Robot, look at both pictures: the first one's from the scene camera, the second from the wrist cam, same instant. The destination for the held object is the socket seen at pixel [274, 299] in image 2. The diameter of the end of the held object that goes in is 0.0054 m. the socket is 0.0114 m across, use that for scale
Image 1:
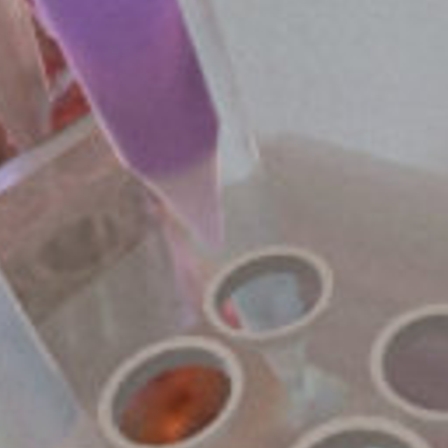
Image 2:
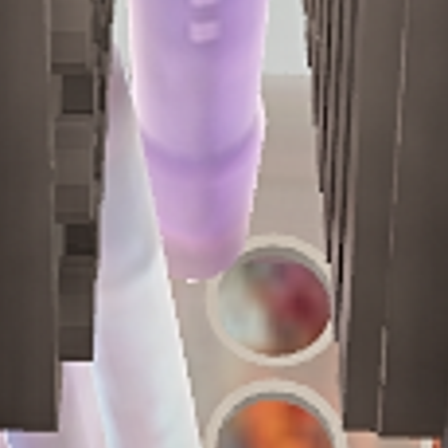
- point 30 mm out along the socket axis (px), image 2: [286, 169]
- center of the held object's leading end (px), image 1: [218, 250]
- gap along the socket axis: 1 mm

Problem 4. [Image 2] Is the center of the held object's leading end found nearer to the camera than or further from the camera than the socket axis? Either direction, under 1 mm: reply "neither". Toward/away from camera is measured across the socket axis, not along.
further

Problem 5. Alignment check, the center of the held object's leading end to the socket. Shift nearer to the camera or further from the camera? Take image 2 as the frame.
nearer
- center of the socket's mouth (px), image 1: [267, 289]
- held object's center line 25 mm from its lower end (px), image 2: [193, 194]

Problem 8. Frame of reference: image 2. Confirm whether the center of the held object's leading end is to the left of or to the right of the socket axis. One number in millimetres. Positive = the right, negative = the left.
-8

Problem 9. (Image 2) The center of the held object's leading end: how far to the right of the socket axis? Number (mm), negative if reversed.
-8
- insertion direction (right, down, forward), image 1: [0.17, 0.77, 0.62]
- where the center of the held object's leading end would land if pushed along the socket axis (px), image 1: [220, 256]
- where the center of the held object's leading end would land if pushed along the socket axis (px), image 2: [191, 279]
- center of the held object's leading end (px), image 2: [191, 275]

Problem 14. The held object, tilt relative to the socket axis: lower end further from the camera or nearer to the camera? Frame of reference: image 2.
further
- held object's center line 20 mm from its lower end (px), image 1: [153, 103]
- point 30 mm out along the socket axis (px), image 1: [192, 20]

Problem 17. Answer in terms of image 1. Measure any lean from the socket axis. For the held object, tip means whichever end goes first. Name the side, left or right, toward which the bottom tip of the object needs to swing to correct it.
left

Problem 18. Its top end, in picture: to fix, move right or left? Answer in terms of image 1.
right
